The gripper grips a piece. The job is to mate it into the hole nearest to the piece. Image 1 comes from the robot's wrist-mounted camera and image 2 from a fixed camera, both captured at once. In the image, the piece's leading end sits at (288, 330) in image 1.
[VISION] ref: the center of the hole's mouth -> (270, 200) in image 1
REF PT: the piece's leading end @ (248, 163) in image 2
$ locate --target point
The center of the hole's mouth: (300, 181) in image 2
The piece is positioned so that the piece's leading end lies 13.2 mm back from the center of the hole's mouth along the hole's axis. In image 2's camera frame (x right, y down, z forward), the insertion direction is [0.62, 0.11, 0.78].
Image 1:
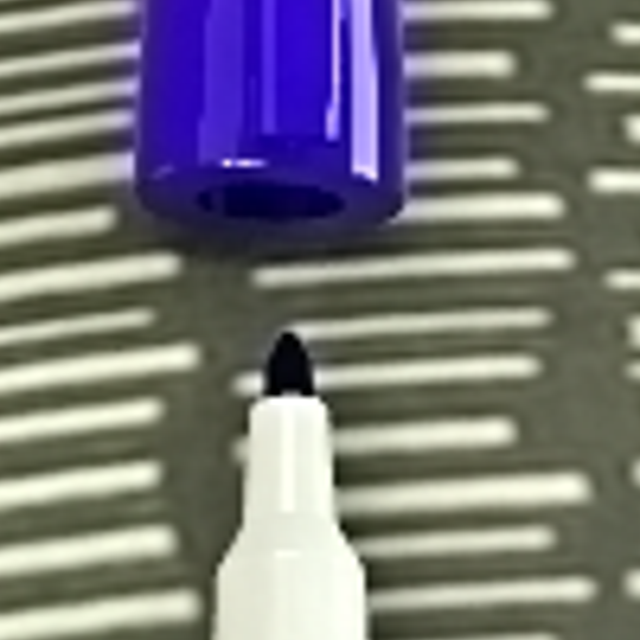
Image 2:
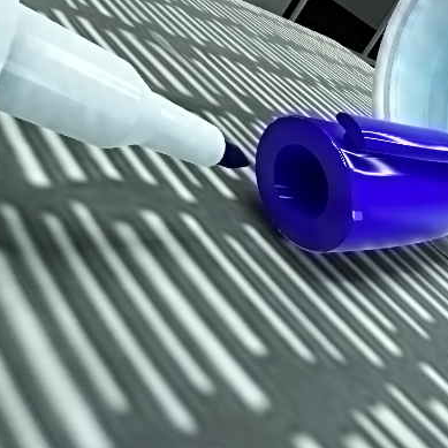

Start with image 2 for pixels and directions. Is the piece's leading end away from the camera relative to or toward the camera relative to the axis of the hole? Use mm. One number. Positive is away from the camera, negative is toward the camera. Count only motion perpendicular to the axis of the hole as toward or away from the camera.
-3.0
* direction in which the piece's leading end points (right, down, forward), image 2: [0.48, 0.29, 0.83]
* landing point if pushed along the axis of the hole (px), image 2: (317, 170)
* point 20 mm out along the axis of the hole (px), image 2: (188, 172)
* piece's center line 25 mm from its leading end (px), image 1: (291, 602)
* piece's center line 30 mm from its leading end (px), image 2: (46, 73)
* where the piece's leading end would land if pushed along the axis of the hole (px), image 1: (289, 186)
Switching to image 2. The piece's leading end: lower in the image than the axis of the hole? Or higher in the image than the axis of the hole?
higher
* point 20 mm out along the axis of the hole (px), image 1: (268, 417)
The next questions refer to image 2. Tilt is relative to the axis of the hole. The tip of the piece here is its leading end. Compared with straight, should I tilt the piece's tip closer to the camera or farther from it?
Closer to the camera.
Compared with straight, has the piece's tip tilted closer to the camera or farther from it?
Farther from the camera.
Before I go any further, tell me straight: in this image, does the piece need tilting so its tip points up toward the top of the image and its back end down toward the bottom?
Yes
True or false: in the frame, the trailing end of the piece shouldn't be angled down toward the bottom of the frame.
False
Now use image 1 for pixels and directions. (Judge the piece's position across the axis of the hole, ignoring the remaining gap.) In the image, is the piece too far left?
No
